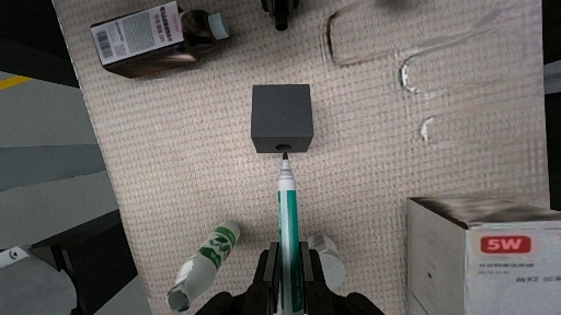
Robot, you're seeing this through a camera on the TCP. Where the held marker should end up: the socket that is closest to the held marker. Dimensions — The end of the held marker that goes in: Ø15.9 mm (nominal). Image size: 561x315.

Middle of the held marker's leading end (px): (285, 151)
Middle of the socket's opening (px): (283, 147)
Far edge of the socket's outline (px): (283, 150)
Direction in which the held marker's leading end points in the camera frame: [-0.04, -0.96, 0.29]
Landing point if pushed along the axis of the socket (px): (284, 144)
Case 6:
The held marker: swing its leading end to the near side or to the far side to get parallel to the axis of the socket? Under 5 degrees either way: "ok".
ok
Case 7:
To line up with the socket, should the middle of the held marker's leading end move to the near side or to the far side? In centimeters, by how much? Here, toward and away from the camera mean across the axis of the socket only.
Unclear from this view: probably between 0.10 cm to the near side and 1.10 cm to the far side. A closer look or another angle would help.
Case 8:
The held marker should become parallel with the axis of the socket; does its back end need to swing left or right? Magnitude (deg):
1 degree left
